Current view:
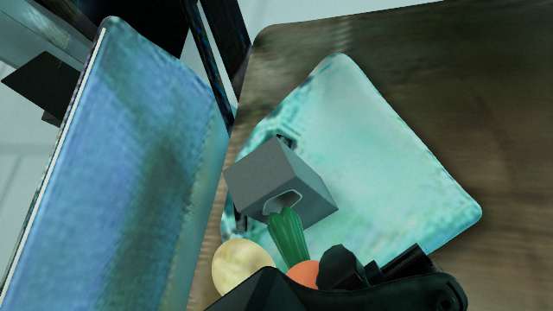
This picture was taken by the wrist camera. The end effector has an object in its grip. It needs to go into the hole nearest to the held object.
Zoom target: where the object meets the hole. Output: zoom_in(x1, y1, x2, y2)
zoom_in(220, 180, 350, 310)
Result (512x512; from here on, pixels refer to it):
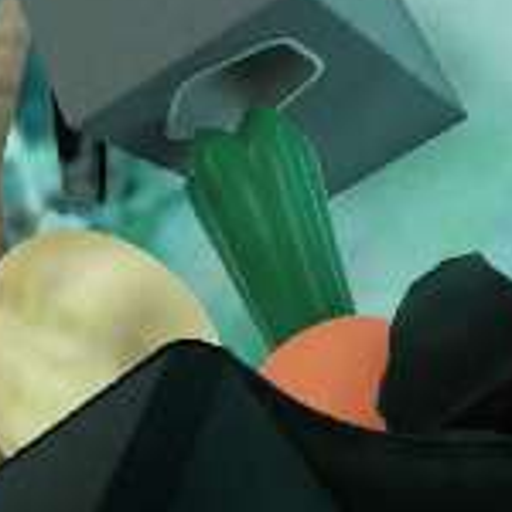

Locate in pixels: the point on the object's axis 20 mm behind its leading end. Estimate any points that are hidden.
(290, 264)

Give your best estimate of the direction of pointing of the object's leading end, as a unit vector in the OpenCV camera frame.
[-0.33, -0.67, 0.67]

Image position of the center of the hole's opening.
(243, 92)

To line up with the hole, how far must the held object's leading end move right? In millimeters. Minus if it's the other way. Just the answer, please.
3.4

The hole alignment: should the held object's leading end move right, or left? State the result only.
right

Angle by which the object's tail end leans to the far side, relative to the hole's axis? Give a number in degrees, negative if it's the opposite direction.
-10

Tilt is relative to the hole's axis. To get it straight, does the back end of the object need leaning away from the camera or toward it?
Away from the camera

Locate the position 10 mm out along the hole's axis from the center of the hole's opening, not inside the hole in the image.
(272, 155)

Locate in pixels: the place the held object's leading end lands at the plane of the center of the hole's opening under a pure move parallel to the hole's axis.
(219, 101)

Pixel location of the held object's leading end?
(235, 137)

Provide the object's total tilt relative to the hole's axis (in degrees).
10
